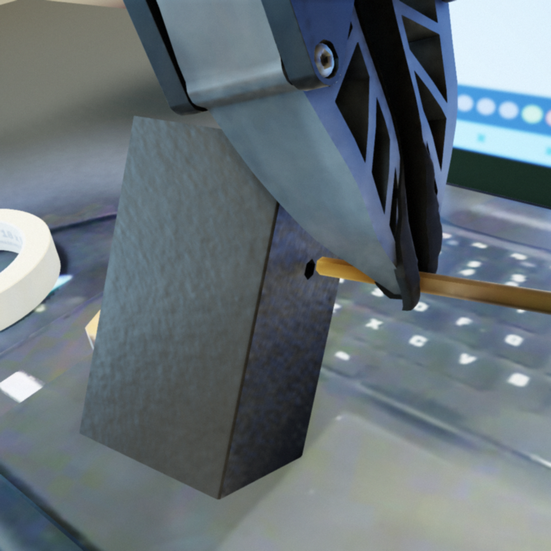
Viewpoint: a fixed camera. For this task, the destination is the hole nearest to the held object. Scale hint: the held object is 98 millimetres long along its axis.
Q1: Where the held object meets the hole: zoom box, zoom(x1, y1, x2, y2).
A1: zoom(280, 200, 380, 300)
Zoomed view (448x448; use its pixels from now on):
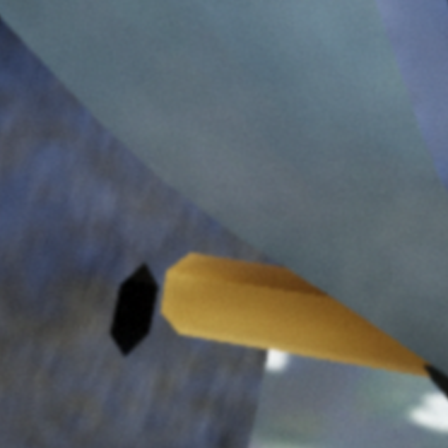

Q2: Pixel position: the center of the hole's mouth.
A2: (134, 309)

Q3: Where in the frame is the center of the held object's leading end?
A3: (184, 293)

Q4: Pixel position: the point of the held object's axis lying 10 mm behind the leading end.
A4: (326, 316)

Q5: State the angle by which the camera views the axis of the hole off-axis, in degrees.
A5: 64°

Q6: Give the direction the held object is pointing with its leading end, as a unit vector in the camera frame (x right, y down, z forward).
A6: [-0.76, -0.14, 0.64]

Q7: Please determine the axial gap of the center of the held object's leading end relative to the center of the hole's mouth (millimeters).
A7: 3.5 mm

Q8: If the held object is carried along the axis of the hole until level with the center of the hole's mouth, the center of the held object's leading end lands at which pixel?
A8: (133, 280)

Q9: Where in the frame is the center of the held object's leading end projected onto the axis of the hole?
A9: (185, 323)

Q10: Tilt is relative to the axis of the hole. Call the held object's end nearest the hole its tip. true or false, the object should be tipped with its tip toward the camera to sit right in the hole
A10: true

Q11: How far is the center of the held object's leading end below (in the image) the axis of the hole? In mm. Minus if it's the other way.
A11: -1.7

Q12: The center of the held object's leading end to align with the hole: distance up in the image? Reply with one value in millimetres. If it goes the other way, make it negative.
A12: -1.7

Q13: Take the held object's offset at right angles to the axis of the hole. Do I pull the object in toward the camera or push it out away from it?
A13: Push it out away from the camera, 1.2 mm.

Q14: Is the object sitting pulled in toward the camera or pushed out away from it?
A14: Pulled in toward the camera, 1.2 mm.
